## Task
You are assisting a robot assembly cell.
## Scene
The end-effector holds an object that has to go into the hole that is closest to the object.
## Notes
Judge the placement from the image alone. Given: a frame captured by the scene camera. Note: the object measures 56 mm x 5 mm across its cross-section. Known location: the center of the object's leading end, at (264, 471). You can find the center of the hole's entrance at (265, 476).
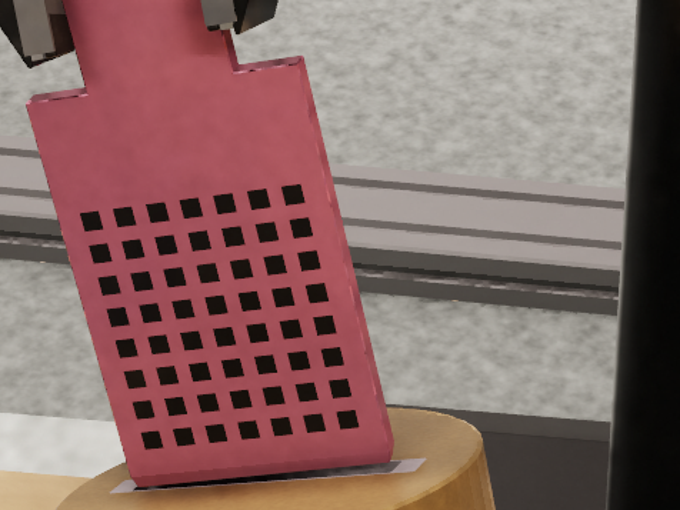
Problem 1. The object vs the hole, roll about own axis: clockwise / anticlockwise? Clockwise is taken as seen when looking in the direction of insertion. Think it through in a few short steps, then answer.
Across its leading end, its midline runs from (140, 484) to (391, 459)
Matched to the hole, that would run from (144, 477) to (388, 466)
So it's rolled about 6° anticlockwise
So: Anticlockwise

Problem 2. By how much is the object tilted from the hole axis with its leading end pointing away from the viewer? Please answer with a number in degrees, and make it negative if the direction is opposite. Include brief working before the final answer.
If it were straight, the object would be seen about 74° from end-on
It's seen about 65° from end-on
Its rear end leans 74 - 65 = 9° toward the viewer, so its leading end points away from the viewer
So: 9

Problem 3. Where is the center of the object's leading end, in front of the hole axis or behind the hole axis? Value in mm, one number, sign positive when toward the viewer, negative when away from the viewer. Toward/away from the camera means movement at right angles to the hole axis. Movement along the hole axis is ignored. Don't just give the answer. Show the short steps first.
Leading end at (264, 471), hole at (265, 476)
Gap along the axis ≈ 0.8 mm
Pushed straight in, it lands at (264, 475)
Its miss has a component of 0.2 px away from the viewer
Scale that way ≈ 1.34 px/mm
Offset = 0.2 / 1.34 = 0.1 mm
So: -0.1

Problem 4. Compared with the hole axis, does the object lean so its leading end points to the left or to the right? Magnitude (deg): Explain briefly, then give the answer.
Leading end at (264, 471)
50 mm back along its center line: (206, 249)
If it were straight, that would be at (216, 236)
The difference has a component of 11.9 px to the left
At about 5.03 px/mm, that's 11.9 / 5.03 = 2.4 mm
Its rear end leans asin(2.4 / 50) = 3° that way, so its leading end points to the right
So: Right, 3 degrees
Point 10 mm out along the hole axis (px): (255, 429)
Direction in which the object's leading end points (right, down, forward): [0.22, 0.90, 0.38]
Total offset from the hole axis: 0.2 mm
